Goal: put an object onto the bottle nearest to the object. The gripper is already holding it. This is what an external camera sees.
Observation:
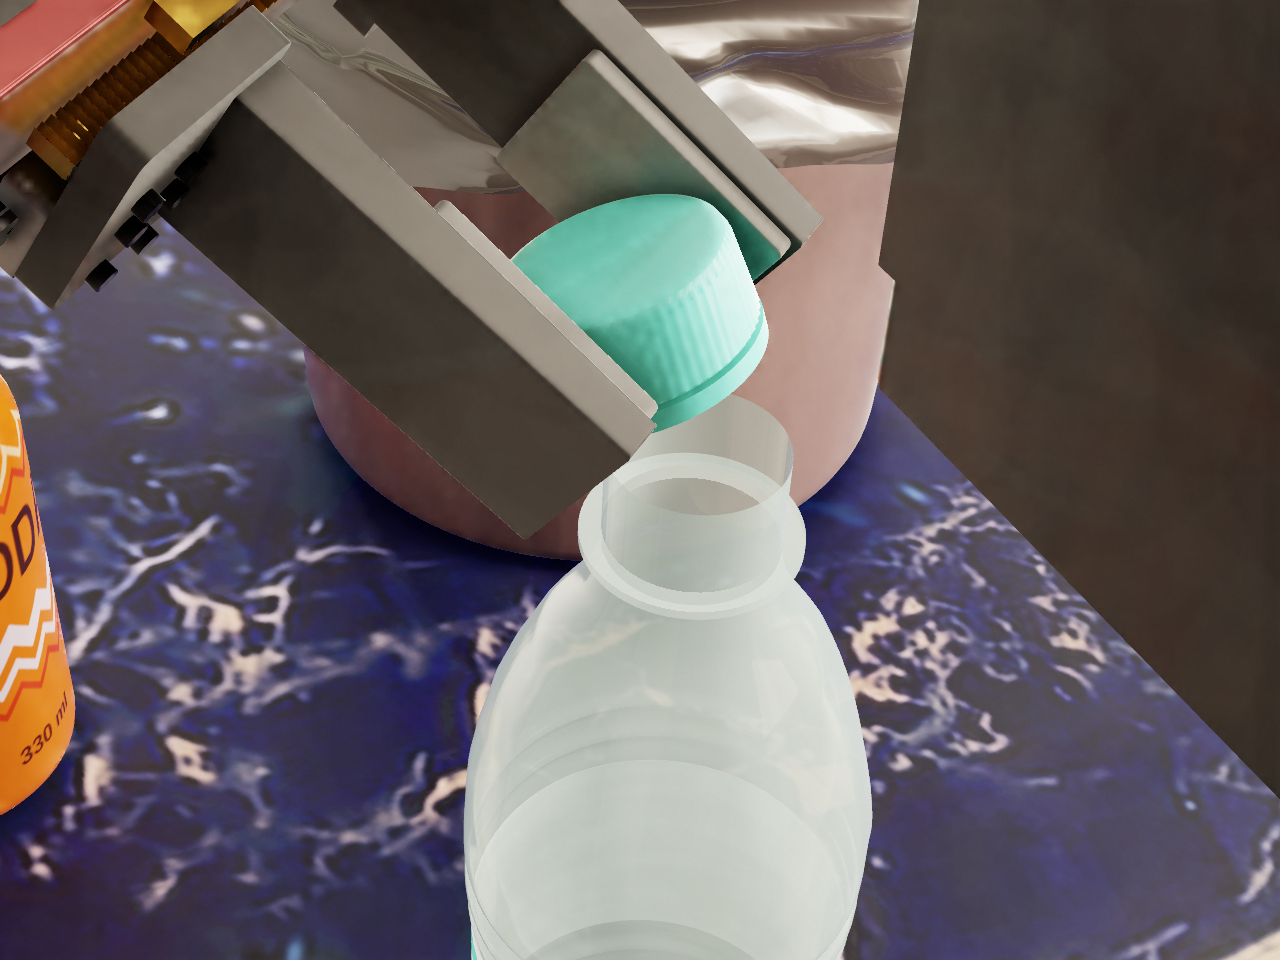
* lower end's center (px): (647, 363)
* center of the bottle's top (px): (692, 526)
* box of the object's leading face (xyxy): [527, 291, 768, 442]
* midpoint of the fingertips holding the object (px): (671, 372)
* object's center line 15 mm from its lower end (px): (610, 269)
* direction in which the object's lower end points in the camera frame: [0.31, 0.77, 0.55]
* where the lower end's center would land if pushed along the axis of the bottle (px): (636, 517)
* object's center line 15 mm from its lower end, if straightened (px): (652, 272)
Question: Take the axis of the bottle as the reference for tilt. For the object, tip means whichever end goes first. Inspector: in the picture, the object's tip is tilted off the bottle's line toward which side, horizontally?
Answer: Right
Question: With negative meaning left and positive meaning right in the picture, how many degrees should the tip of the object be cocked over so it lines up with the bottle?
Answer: -21.2°
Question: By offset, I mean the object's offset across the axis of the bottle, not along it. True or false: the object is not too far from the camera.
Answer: False
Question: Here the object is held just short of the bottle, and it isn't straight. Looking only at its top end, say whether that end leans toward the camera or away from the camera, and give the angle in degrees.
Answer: Away from the camera, 6.1°
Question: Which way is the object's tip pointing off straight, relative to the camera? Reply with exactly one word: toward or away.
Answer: toward
